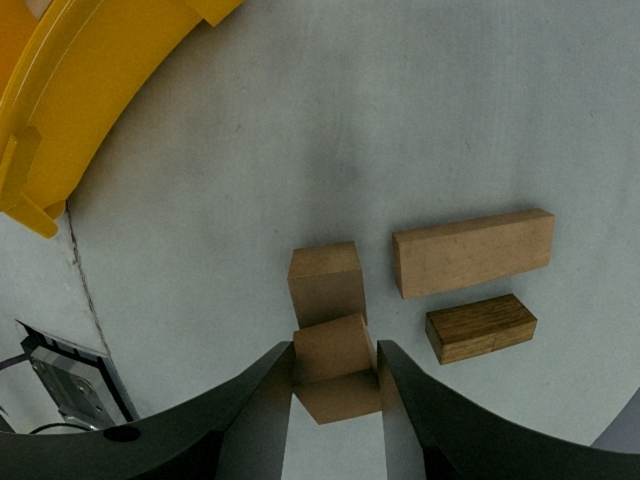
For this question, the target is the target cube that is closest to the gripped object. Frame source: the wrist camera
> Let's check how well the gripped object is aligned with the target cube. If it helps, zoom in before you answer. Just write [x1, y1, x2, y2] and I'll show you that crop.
[220, 210, 440, 430]
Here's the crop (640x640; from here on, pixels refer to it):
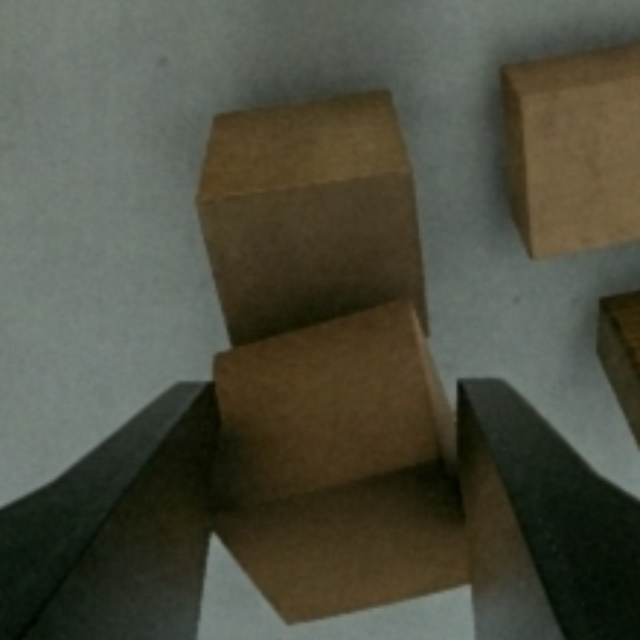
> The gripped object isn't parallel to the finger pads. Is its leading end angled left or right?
Left
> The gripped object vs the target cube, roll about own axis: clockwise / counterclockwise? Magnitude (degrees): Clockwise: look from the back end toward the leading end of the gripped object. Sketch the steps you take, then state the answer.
Across its leading end, its midline runs from (249, 417) to (435, 365)
Matched to the target cube, that would run from (244, 404) to (438, 378)
So it's rolled about 11° counterclockwise
Final answer: 11° counterclockwise
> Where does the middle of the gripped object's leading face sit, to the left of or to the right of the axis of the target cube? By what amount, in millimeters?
2.3 mm right
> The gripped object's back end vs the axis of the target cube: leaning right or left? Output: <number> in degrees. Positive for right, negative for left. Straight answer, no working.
1
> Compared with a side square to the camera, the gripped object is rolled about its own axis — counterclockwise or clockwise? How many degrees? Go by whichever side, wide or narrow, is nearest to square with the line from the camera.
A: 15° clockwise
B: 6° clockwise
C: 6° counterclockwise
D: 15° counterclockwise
D
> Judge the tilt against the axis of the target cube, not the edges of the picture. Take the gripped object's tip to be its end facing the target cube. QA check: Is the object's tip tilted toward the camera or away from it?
The tip is tilted 3° toward the camera.
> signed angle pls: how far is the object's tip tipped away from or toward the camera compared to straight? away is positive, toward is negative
-3°
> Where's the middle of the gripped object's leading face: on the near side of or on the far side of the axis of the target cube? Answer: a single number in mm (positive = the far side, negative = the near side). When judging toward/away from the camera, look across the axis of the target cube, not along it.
19.8
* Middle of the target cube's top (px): (318, 276)
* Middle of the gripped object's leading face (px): (341, 392)
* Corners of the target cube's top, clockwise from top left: (191, 199), (414, 167), (432, 342), (234, 368)
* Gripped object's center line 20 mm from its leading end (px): (350, 494)
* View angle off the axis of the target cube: 34°
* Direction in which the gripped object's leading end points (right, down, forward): [-0.02, -0.41, 0.91]
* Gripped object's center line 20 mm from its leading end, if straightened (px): (347, 489)
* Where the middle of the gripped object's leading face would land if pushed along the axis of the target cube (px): (340, 380)
